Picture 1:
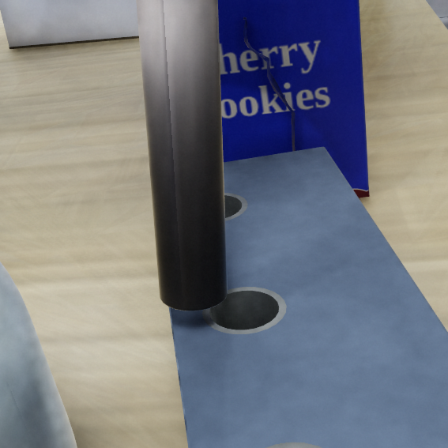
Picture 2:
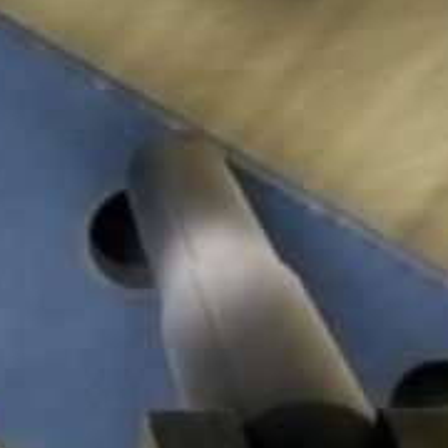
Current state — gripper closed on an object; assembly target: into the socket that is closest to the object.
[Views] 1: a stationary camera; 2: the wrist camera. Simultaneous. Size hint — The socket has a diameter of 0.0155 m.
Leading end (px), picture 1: [193, 296]
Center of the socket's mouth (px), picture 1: [244, 309]
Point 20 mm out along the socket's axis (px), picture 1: [236, 231]
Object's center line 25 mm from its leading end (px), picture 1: [187, 187]
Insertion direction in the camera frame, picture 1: [0.14, 0.83, 0.54]
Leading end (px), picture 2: [176, 179]
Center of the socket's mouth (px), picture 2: [140, 238]
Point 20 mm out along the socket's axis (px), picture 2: [146, 262]
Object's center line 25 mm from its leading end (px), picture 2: [196, 226]
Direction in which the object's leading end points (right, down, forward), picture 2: [-0.02, -0.31, 0.95]
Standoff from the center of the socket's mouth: 6.0 mm
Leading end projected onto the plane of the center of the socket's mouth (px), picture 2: [173, 174]
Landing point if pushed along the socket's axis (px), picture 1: [196, 318]
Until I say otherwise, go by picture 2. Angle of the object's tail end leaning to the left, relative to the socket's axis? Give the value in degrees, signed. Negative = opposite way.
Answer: -3
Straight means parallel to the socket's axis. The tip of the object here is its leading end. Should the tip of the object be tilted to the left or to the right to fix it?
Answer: The tip should be tilted to the right.
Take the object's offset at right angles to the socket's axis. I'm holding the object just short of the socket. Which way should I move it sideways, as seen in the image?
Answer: Left.
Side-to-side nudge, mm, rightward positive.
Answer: -4.8 mm
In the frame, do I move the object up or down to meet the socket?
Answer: down
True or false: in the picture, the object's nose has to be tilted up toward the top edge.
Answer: False
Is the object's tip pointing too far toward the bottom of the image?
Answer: No
